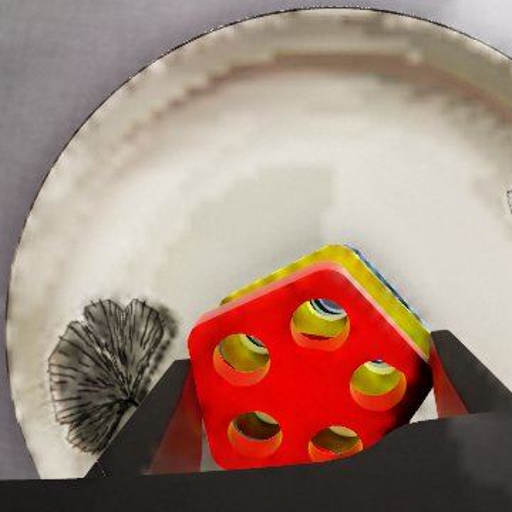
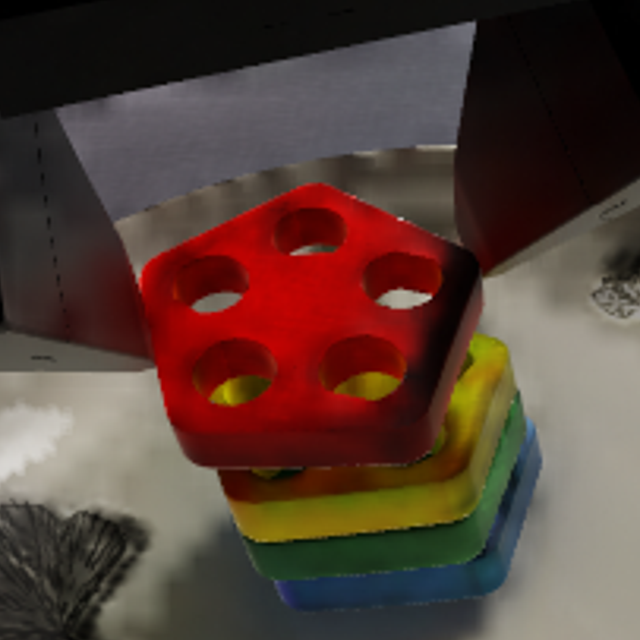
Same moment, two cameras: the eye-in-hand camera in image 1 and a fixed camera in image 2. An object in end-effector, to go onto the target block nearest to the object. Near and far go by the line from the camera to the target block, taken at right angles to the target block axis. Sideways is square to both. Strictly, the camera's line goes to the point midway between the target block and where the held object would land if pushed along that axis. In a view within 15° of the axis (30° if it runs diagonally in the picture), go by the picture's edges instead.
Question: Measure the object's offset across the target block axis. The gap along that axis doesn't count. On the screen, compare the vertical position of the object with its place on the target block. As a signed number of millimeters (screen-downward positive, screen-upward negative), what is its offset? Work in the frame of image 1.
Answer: +2 mm
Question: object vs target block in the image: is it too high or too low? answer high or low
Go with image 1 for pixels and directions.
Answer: low
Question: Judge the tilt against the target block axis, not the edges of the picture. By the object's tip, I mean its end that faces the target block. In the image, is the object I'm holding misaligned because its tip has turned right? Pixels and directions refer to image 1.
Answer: No
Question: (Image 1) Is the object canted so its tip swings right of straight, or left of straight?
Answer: Left
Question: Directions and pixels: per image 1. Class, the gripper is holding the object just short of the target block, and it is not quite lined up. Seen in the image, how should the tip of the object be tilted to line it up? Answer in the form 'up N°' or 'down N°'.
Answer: down 13°
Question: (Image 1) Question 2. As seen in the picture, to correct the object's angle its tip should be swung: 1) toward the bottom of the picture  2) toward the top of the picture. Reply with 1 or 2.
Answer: 1
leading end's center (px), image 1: (306, 378)
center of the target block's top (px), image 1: (320, 358)
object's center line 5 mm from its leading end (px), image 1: (306, 388)
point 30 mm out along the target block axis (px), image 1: (317, 386)
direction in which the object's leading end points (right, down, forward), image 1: [0.06, -0.34, 0.94]
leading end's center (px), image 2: (312, 343)
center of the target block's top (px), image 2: (345, 393)
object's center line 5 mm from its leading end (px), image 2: (306, 320)
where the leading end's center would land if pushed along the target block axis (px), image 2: (329, 406)
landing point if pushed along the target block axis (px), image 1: (308, 367)
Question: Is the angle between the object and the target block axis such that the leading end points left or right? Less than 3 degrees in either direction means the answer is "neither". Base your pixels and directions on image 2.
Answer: neither
